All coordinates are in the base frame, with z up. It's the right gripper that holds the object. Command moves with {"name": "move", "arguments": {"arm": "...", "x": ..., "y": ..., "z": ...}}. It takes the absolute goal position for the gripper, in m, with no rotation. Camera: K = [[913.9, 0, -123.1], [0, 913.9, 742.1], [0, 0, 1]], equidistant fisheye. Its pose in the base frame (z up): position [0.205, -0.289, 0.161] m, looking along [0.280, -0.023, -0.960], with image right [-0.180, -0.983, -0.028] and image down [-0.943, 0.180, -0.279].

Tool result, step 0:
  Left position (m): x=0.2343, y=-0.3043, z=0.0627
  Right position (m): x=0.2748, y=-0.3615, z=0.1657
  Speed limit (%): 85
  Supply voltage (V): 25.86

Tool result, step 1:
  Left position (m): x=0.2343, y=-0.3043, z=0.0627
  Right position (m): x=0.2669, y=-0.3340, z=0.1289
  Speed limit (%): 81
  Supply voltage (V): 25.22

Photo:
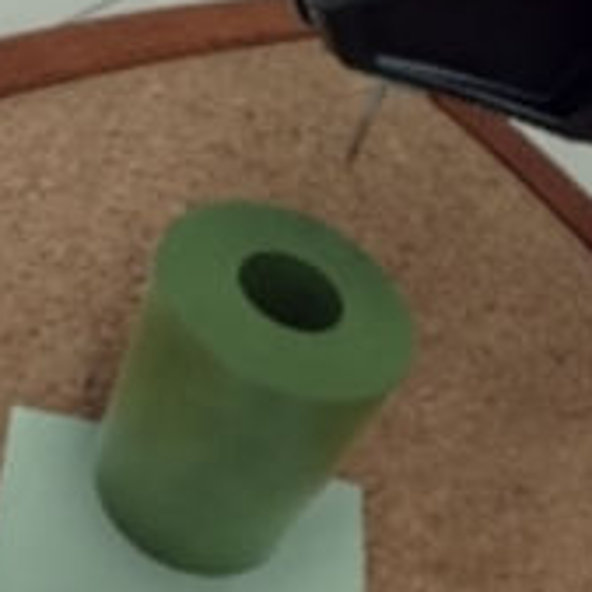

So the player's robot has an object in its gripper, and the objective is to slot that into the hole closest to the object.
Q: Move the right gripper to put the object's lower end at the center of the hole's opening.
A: {"name": "move", "arguments": {"arm": "right", "x": 0.2662, "y": -0.3336, "z": 0.1130}}
